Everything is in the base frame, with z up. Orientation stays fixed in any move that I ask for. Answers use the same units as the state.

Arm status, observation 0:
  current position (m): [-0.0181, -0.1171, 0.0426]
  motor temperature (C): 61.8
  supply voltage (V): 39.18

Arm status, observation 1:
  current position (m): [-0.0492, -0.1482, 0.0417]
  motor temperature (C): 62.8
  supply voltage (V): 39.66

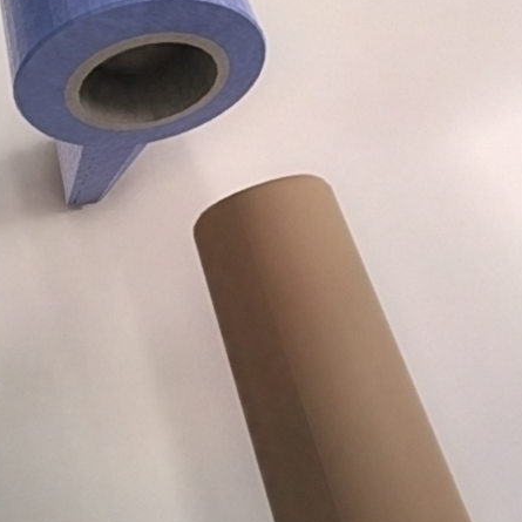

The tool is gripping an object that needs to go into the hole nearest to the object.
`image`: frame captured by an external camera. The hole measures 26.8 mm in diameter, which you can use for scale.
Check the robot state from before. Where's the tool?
[-0.0492, -0.1482, 0.0417]
